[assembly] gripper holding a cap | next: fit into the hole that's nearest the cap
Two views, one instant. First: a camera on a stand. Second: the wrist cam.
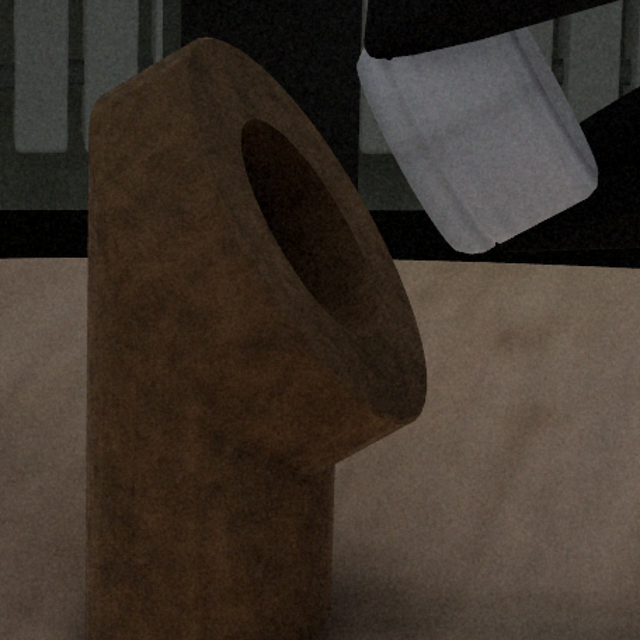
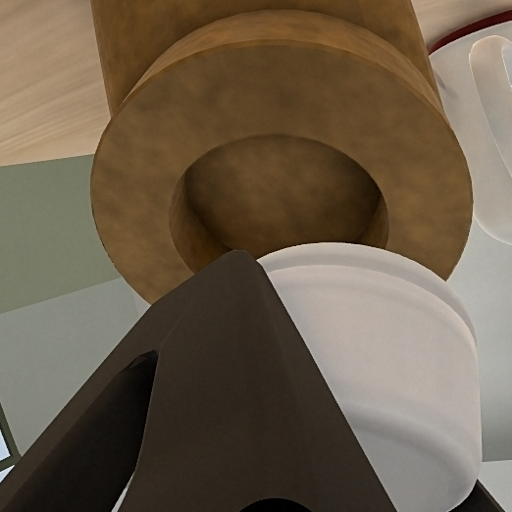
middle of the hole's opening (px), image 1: (310, 227)
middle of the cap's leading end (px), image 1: (407, 157)
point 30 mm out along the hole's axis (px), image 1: (492, 124)
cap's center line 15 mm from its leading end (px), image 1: (505, 105)
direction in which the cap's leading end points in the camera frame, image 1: [-0.87, 0.46, 0.15]
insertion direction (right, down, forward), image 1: [-0.84, 0.46, 0.30]
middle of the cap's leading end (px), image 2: (345, 330)
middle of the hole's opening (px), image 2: (277, 232)
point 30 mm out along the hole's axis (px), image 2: (260, 396)
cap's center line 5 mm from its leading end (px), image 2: (340, 361)
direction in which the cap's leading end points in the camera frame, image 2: [0.21, -0.55, 0.81]
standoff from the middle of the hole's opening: 19.8 mm
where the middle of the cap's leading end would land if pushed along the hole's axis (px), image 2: (341, 232)
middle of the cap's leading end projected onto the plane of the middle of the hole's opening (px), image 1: (286, 226)
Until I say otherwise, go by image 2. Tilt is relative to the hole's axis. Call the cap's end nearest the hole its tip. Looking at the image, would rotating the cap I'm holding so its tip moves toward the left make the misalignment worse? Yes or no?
No
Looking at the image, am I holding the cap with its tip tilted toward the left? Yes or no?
No
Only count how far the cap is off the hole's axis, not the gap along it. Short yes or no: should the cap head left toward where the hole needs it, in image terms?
Yes
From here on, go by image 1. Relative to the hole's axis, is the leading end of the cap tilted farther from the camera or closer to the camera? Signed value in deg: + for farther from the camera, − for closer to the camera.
-8
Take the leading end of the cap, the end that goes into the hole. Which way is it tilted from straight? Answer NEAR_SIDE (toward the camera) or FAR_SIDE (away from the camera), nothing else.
NEAR_SIDE
